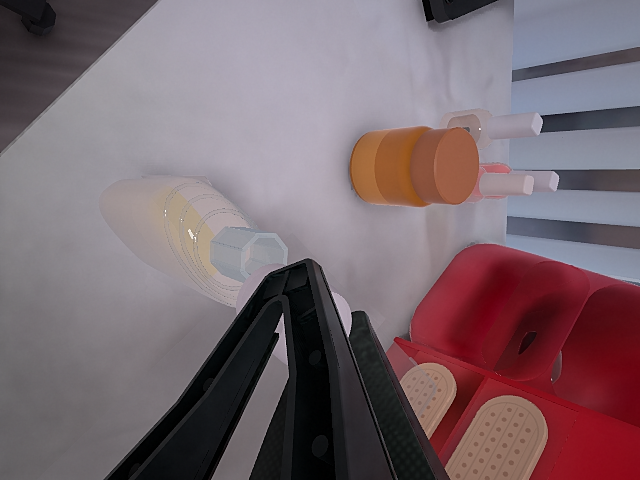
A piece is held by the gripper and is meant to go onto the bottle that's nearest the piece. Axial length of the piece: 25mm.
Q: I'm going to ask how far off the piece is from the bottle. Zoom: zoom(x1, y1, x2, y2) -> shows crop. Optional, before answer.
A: zoom(150, 180, 360, 390)
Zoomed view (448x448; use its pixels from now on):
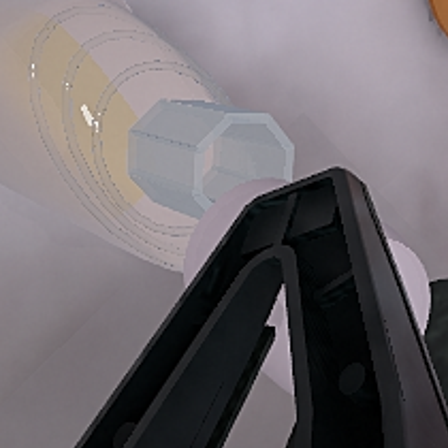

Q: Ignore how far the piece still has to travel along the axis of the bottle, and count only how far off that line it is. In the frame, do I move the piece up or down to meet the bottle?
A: up

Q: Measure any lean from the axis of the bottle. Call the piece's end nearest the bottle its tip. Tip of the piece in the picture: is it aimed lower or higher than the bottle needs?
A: higher

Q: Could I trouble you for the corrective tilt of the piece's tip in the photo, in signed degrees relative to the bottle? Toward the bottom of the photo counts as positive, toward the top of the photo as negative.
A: +5°

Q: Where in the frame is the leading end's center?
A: x=258, y=257

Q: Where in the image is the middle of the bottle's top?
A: x=245, y=170

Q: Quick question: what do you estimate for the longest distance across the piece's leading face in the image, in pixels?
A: 166 px

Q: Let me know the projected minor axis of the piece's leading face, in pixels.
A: 133 px

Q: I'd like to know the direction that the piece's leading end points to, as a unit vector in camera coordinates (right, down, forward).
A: [-0.58, -0.20, 0.79]

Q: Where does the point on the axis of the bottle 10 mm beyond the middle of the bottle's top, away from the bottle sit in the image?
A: x=287, y=182

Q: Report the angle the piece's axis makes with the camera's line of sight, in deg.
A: 36°

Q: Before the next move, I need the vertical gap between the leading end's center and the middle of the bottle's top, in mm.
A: 7.1 mm

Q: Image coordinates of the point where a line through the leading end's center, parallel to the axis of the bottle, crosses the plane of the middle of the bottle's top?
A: x=230, y=245

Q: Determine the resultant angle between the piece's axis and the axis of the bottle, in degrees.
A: 5°
